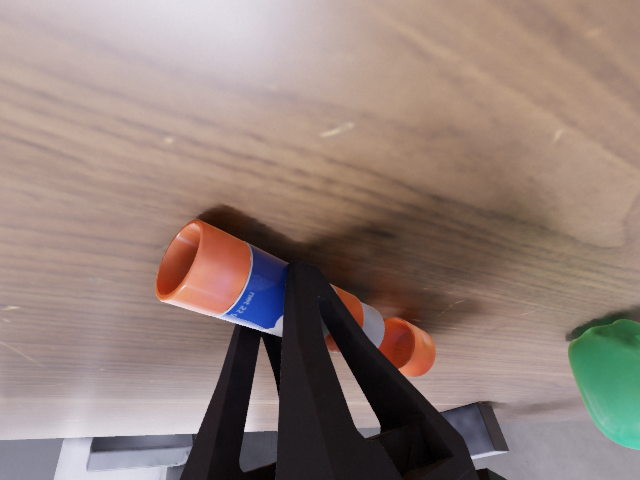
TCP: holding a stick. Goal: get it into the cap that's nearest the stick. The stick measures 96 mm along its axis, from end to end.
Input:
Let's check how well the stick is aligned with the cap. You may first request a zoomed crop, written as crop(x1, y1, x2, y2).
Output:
crop(170, 200, 440, 470)
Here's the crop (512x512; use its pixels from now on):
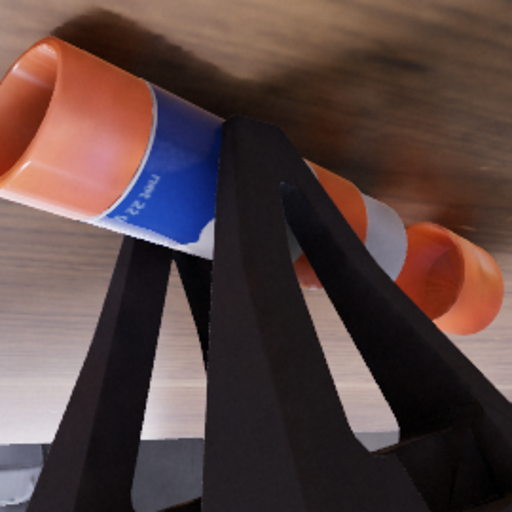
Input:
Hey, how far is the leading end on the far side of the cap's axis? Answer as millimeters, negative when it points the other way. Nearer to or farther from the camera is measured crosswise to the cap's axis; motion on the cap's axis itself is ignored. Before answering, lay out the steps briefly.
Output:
Leading end at [366, 248], cap at [419, 270]
Gap along the axis ≈ 23.1 mm
Pushed straight in, it lands at [414, 268]
Its miss has a component of 5.8 px further from the camera
Scale that way ≈ 3.18 px/mm
Offset = 5.8 / 3.18 = 1.8 mm
Answer: 1.8
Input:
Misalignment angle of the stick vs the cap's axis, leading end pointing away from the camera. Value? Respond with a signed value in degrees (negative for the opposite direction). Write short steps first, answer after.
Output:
If it were straight, the stick would be seen about 37° from end-on
It's seen about 38° from end-on
Its tail end leans 38 - 37 = 1° further from the camera, so its leading end points nearer to the camera
Answer: -1
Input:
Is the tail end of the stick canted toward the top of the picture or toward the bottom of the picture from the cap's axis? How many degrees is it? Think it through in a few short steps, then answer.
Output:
Leading end at [366, 248]
50 mm back along its center line: [223, 192]
If it were straight, that would be at [226, 190]
The difference has a component of 2.6 px toward the bottom of the picture
At about 4.98 px/mm, that's 2.6 / 4.98 = 0.5 mm
Its tail end leans asin(0.5 / 50) = 1° that way, so its leading end points toward the top of the picture
Answer: 1° down
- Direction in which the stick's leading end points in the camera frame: [0.66, 0.40, 0.63]
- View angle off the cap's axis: 33°
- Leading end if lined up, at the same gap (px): [371, 251]
